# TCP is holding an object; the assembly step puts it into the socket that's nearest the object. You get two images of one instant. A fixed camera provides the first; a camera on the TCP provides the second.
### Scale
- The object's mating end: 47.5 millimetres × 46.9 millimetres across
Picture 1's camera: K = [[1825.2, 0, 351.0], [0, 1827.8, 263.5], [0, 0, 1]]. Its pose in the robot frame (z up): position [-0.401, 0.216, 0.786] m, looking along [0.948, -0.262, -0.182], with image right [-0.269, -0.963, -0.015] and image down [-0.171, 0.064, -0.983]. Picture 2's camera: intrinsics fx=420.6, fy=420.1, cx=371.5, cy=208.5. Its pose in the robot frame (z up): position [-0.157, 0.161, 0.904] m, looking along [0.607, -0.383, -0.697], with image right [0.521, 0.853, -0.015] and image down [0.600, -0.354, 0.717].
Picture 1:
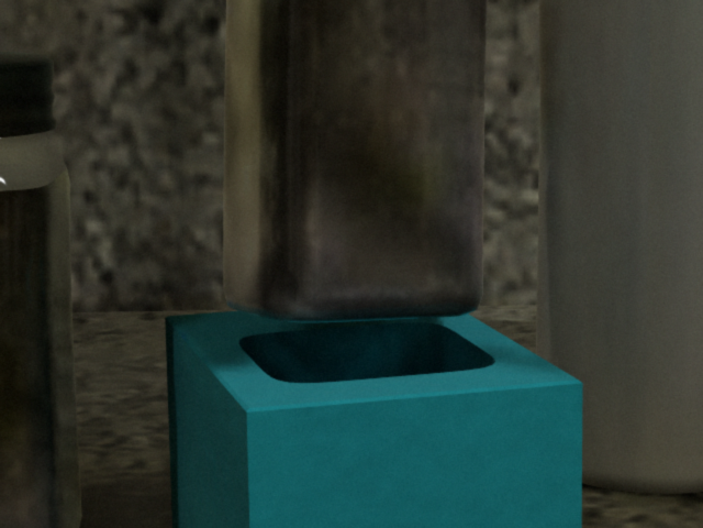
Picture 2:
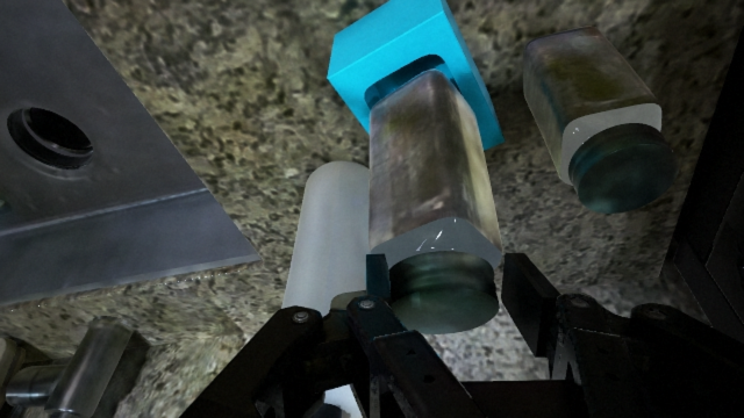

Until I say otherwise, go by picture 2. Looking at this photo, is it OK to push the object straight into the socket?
No. Tilt the object's rear end 7.4° towards the camera, pivoting on its leading end. Roll it 7.5° clockwise, as seen from its rear end. Move the object 3 mm left. Then push it straight in.

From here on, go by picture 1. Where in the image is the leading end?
(350, 312)

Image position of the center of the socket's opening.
(363, 350)

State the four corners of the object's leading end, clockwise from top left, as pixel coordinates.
(214, 309), (403, 301), (494, 315), (289, 325)

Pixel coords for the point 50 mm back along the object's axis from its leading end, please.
(348, 76)

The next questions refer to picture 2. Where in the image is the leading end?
(422, 112)

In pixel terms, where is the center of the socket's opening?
(416, 104)

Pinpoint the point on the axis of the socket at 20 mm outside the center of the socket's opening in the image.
(419, 125)

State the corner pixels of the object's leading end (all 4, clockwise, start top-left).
(364, 108), (435, 61), (479, 116), (411, 153)

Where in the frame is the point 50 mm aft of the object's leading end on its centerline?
(431, 181)

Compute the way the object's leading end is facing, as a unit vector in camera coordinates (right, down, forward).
[-0.02, -0.80, 0.60]

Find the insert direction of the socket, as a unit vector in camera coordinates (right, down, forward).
[0.01, -0.72, 0.70]

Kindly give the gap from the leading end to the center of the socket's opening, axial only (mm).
8 mm

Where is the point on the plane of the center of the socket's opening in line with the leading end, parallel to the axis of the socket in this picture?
(421, 104)

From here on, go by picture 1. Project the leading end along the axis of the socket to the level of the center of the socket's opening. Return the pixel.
(351, 350)
